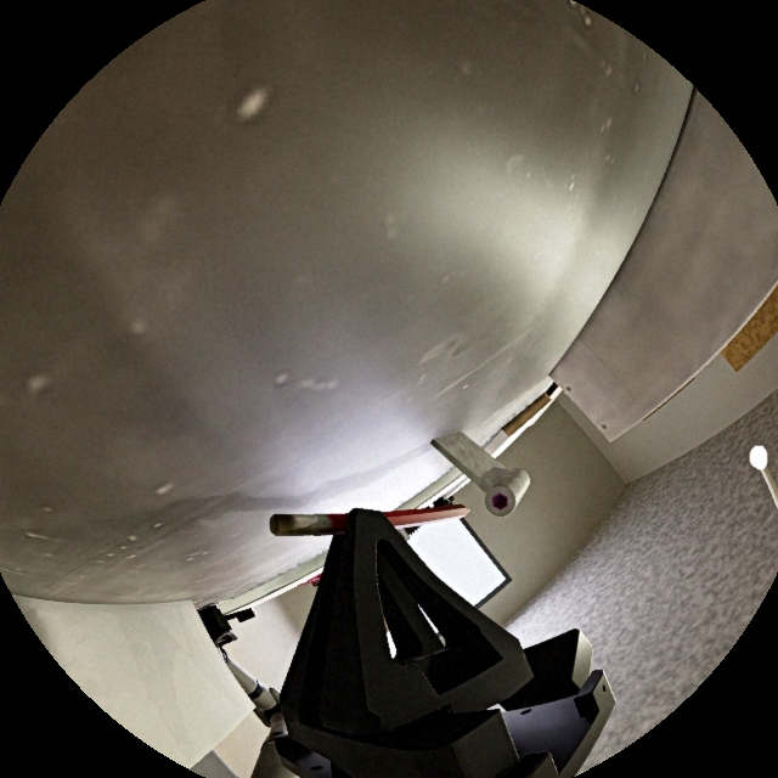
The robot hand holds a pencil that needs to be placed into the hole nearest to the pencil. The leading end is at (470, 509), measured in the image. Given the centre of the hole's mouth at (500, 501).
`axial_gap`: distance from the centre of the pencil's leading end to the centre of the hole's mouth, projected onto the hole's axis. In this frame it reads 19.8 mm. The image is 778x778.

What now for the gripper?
Tilt the pencil's back end 11° to the right and 12° toward the bottom of the picture, pivoting on its leading end. Shift the pencil 0.013 m to the right. Then push it straight in.
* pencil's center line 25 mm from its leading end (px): (446, 513)
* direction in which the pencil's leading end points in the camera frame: [0.72, 0.23, 0.65]
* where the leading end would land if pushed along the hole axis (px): (480, 499)
